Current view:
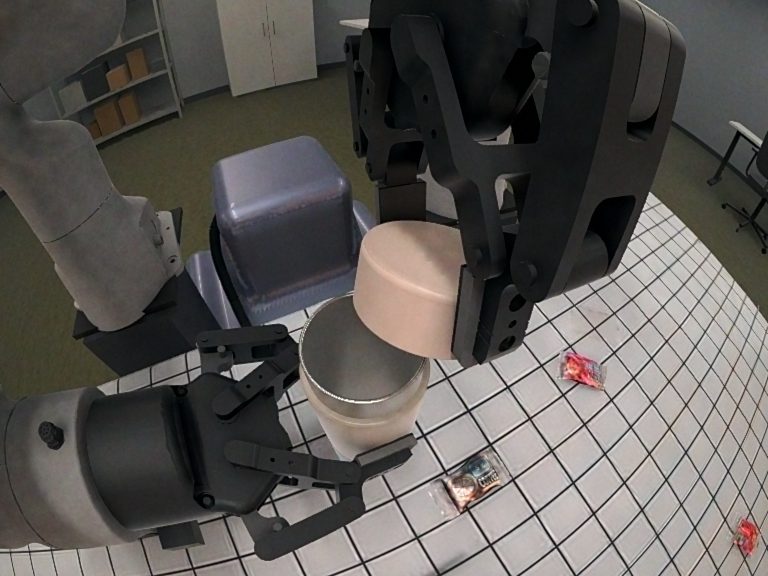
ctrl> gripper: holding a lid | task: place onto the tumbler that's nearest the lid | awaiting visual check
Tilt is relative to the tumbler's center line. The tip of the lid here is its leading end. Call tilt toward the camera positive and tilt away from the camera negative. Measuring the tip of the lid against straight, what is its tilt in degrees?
+19.2°

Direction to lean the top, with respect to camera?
Toward the camera.

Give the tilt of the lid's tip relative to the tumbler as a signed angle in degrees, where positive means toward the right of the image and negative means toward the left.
-7.6°

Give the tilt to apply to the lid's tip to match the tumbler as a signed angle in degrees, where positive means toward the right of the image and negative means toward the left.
+7.6°

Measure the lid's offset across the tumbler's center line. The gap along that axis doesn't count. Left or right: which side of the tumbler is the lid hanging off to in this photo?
right

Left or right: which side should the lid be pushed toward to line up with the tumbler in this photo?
left

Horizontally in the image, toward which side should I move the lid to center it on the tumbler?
The left.

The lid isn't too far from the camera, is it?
Yes, it is.

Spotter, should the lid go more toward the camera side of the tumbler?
Yes
